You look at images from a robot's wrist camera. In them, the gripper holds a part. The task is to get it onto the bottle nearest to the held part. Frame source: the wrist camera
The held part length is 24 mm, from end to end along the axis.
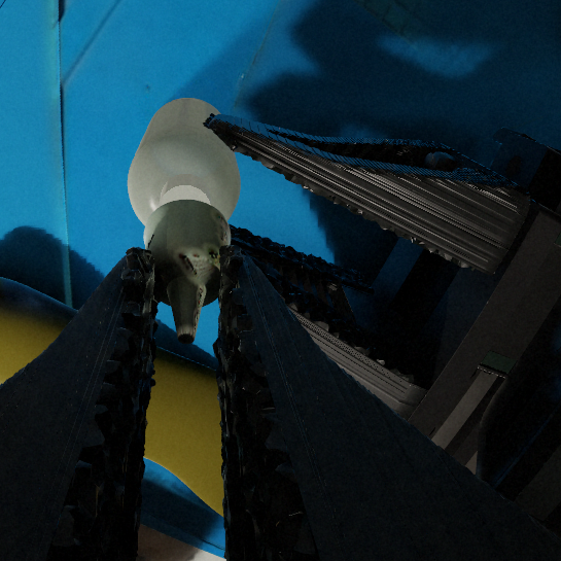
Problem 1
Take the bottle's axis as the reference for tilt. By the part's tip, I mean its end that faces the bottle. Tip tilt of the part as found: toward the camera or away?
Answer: As found, the tip is tilted 20° toward the camera.
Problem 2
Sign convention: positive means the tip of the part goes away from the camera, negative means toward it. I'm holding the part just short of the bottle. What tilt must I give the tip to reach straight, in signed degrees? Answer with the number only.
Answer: 20
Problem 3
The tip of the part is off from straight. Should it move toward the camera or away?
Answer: away
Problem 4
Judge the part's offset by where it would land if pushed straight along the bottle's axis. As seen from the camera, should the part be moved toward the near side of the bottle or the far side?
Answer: far
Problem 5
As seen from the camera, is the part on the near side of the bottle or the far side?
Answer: near
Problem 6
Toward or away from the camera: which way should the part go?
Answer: Away from the camera
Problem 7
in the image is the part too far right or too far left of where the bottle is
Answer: too far right
